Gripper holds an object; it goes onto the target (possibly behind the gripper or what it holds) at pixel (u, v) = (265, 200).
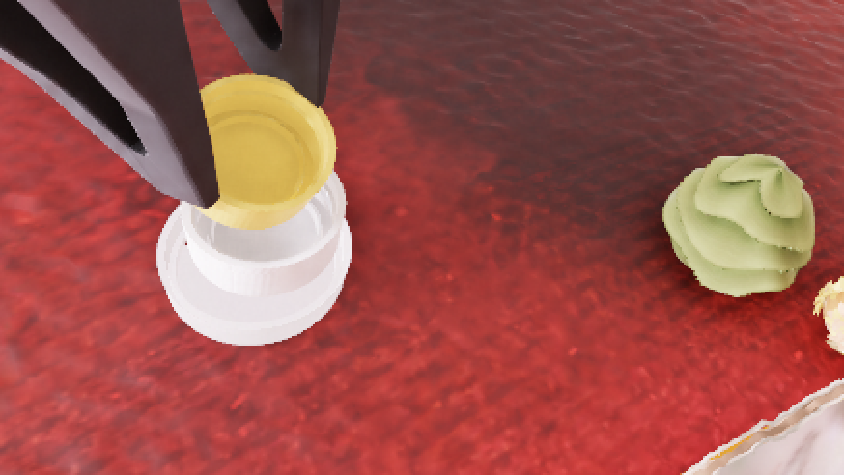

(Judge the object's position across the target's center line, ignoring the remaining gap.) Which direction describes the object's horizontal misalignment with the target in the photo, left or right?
Left
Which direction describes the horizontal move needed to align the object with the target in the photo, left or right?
Right
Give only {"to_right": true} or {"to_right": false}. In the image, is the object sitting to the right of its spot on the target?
{"to_right": false}
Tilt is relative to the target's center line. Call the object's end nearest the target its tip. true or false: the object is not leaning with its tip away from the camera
false
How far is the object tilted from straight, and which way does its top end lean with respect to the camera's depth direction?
14 degrees, top end toward the camera
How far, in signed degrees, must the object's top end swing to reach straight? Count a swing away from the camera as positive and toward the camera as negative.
+14°
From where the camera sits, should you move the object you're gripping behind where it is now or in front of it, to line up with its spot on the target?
In front
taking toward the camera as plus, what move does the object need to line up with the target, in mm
+6 mm
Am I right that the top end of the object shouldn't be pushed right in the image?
Yes
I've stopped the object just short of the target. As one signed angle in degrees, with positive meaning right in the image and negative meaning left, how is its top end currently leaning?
11°
